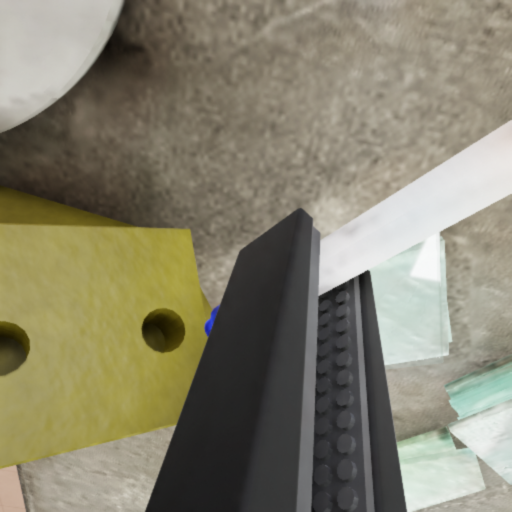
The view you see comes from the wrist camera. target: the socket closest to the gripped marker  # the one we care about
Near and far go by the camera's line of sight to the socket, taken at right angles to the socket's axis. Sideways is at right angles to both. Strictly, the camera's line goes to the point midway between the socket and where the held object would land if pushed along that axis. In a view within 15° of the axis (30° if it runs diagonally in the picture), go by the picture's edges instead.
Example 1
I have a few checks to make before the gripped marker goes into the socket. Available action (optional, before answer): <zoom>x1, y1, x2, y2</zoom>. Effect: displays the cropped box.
<zoom>130, 280, 260, 410</zoom>
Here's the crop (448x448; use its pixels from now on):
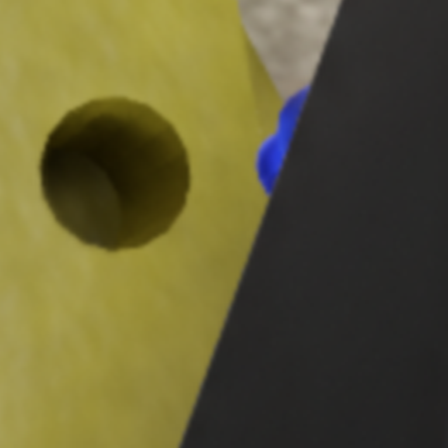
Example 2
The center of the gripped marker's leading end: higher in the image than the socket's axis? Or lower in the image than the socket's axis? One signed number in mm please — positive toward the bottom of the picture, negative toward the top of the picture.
8
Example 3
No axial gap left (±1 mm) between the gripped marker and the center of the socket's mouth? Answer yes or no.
No
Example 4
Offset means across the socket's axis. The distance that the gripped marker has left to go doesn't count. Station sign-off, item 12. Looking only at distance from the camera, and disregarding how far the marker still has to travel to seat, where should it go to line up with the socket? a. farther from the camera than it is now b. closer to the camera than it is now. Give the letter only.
b
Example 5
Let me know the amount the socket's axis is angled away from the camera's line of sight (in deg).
22
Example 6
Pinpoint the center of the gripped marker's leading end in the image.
(287, 172)
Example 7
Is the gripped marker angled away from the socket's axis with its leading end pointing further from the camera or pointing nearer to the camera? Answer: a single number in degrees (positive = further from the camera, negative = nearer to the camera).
-18
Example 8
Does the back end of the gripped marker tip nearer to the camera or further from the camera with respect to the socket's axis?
Further
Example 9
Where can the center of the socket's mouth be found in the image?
(117, 172)
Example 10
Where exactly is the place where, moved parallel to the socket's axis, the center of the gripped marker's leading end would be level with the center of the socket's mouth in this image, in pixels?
(201, 218)
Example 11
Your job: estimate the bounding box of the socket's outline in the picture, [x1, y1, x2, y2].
[39, 96, 191, 251]
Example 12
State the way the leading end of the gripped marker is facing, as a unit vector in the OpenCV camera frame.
[-0.68, 0.47, 0.56]
